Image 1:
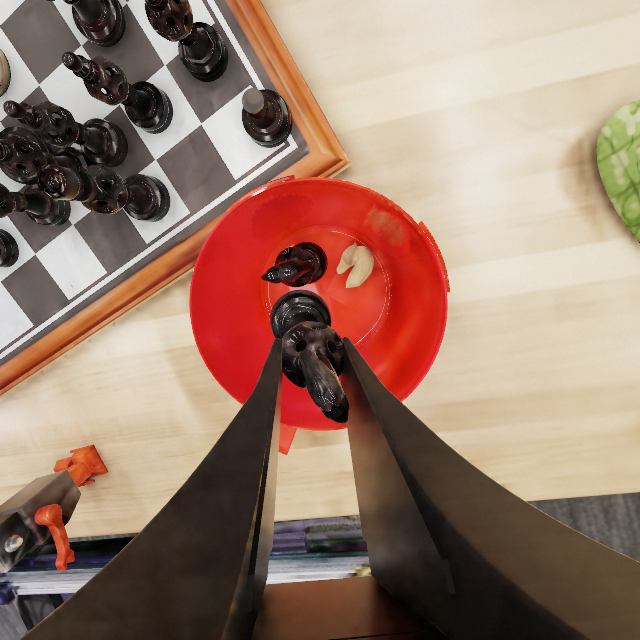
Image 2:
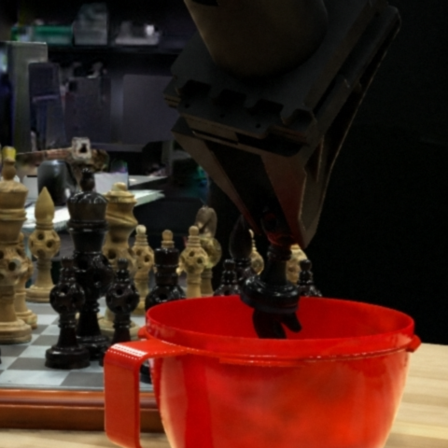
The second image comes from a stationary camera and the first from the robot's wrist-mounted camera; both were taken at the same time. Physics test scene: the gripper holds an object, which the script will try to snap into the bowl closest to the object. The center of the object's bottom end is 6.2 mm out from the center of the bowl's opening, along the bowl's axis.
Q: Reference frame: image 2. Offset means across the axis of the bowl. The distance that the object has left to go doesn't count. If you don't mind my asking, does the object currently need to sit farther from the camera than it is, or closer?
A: closer
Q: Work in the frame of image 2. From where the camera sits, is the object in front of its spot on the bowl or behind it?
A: behind
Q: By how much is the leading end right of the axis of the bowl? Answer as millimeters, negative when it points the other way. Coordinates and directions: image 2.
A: -6.0
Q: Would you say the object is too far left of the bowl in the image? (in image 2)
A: Yes
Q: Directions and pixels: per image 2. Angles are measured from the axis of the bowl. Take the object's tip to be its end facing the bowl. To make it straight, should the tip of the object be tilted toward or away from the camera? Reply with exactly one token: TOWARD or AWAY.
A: TOWARD
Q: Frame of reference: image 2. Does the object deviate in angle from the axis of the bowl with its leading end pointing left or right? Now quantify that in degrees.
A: 9° left
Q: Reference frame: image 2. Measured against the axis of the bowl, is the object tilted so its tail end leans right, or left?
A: Right
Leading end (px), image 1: (300, 319)
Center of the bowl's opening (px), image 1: (314, 314)
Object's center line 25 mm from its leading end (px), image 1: (305, 335)
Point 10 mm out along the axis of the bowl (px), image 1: (311, 318)
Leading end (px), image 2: (269, 302)
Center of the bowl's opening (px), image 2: (280, 315)
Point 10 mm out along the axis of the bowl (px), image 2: (281, 296)
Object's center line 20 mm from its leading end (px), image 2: (276, 266)
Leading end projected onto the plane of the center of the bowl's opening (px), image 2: (268, 314)
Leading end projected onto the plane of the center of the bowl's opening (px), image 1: (302, 316)
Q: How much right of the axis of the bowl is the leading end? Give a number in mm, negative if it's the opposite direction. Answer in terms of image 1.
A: -6.4
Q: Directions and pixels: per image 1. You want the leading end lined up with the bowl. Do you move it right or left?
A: Right
